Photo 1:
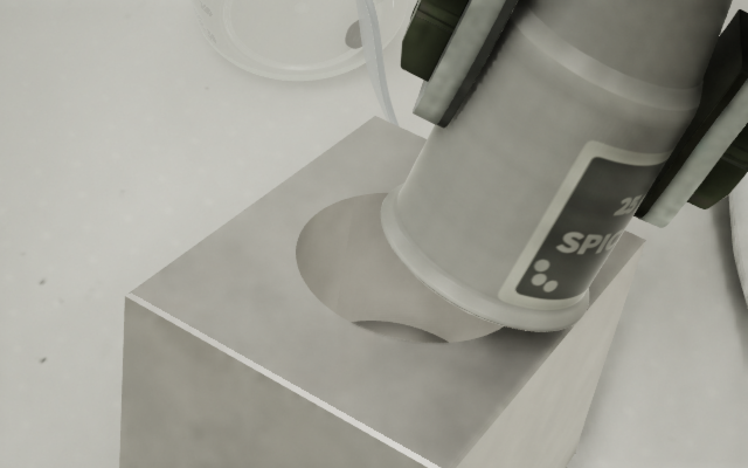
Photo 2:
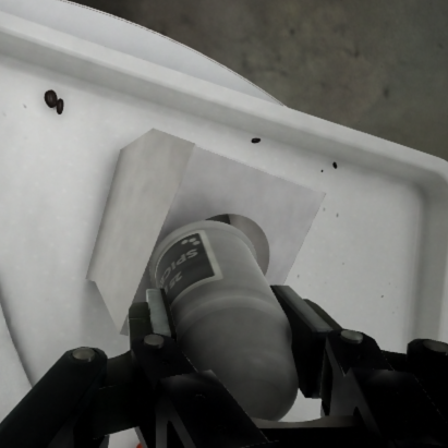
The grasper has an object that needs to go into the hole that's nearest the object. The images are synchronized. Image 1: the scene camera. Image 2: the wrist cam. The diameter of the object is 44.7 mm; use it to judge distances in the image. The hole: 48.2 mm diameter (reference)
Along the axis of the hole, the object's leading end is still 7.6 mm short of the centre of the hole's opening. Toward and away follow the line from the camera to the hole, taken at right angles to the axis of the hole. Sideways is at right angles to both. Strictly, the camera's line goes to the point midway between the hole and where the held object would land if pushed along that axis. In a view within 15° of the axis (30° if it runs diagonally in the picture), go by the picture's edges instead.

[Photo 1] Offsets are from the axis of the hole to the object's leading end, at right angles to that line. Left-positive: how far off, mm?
-13.0 mm
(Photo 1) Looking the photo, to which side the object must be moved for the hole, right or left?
Left
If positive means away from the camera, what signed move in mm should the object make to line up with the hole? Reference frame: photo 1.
+4.5 mm
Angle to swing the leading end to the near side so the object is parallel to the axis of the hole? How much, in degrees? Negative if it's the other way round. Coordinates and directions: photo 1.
-6
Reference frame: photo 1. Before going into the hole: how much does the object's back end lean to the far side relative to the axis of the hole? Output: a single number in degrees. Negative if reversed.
6
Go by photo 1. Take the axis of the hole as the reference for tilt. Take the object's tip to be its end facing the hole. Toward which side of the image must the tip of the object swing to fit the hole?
Right
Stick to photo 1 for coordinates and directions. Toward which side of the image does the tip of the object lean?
Left
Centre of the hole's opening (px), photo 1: (414, 262)
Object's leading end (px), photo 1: (481, 260)
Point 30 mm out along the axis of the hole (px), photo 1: (439, 138)
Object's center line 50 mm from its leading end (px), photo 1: (604, 44)
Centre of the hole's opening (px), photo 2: (221, 265)
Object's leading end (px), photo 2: (202, 266)
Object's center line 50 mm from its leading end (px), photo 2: (230, 347)
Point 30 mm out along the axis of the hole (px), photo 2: (257, 296)
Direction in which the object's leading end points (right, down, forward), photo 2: [-0.02, -0.40, 0.91]
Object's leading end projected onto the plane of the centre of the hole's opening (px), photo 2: (195, 259)
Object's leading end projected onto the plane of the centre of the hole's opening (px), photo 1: (474, 290)
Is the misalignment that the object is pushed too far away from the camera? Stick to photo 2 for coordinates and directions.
No
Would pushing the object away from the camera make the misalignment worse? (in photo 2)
No
